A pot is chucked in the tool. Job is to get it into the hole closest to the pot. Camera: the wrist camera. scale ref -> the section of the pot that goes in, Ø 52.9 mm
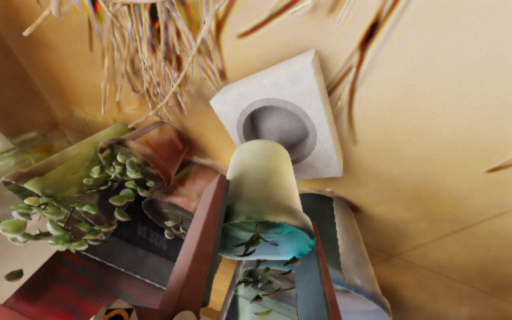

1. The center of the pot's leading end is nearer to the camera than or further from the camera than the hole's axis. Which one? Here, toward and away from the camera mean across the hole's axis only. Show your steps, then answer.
Leading end at (261, 160), hole at (274, 136)
Gap along the axis ≈ 12.6 mm
Pushed straight in, it lands at (264, 150)
Its miss has a component of 16.7 px further from the camera
Scale that way ≈ 0.86 px/mm
Offset = 16.7 / 0.86 = 19.4 mm
Final answer: Further
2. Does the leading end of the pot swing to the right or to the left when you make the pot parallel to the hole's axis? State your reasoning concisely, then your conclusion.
Leading end at (261, 160)
50 mm back along its center line: (259, 211)
If it were straight, that would be at (240, 208)
The difference has a component of 18.5 px to the right
At about 1.45 px/mm, that's 18.5 / 1.45 = 12.8 mm
Its back end leans asin(12.8 / 50) = 15° that way, so its leading end points to the left
Final answer: Right
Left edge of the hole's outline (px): (243, 124)
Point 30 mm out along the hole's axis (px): (265, 160)
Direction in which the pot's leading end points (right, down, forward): [0.04, -0.71, 0.70]
